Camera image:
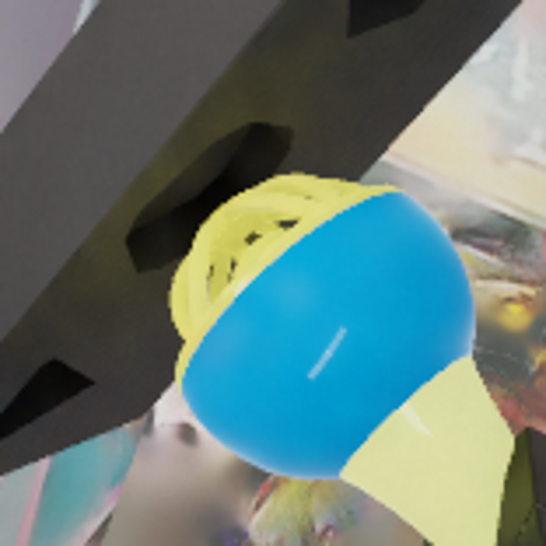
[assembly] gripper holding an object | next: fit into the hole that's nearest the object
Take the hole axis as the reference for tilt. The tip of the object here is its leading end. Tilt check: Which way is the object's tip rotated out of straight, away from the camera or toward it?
The tip is rotated 5° away from the camera.

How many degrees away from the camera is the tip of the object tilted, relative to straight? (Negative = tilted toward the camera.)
5°
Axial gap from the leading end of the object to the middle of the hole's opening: 11.6 mm
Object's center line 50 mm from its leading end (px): (380, 387)
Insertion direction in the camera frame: [-0.67, -0.71, 0.24]
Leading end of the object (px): (228, 217)

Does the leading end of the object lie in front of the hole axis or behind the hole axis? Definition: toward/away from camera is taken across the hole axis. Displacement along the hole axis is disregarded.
In front
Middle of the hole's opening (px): (211, 197)
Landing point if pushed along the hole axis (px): (195, 180)
